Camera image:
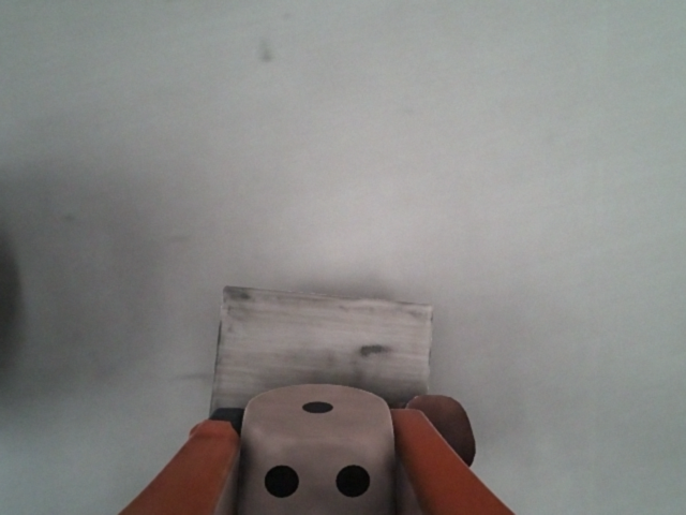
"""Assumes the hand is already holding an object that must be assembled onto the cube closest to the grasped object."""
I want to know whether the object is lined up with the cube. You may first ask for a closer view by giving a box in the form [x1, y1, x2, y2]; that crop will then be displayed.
[60, 95, 480, 515]
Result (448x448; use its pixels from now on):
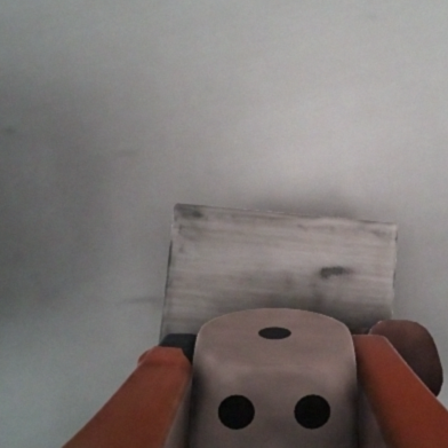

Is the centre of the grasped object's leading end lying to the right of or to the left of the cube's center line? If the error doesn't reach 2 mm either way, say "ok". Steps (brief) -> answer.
Leading end at (273, 373), cube at (276, 327)
Gap along the axis ≈ 9.3 mm
Pushed straight on, it lands at (273, 366)
Its miss has a component of 2.5 px to the left
Scale that way ≈ 4.85 px/mm
Offset = 2.5 / 4.85 = 0.5 mm
=> ok

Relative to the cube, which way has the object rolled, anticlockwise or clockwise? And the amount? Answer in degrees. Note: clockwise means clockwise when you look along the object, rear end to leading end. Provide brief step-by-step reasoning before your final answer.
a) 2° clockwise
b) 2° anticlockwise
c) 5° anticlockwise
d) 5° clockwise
Across its leading end, its midline runs from (205, 373) to (341, 372)
Matched to the cube, that would run from (205, 367) to (341, 378)
So it's rolled about 5° anticlockwise
=> c

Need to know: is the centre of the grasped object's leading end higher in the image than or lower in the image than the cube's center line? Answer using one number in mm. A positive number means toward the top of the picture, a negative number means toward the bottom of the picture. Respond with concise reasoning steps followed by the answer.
Leading end at (273, 373), cube at (276, 327)
Gap along the axis ≈ 9.3 mm
Pushed straight on, it lands at (273, 366)
Its miss has a component of 38.7 px toward the bottom of the picture
Scale that way ≈ 4.99 px/mm
Offset = 38.7 / 4.99 = 7.8 mm
=> -7.8

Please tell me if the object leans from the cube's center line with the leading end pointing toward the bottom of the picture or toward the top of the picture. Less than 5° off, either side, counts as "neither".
up

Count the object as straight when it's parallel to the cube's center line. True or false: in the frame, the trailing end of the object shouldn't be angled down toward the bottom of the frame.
True
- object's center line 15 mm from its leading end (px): (273, 411)
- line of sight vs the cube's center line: 5°
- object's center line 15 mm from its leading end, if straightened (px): (273, 386)
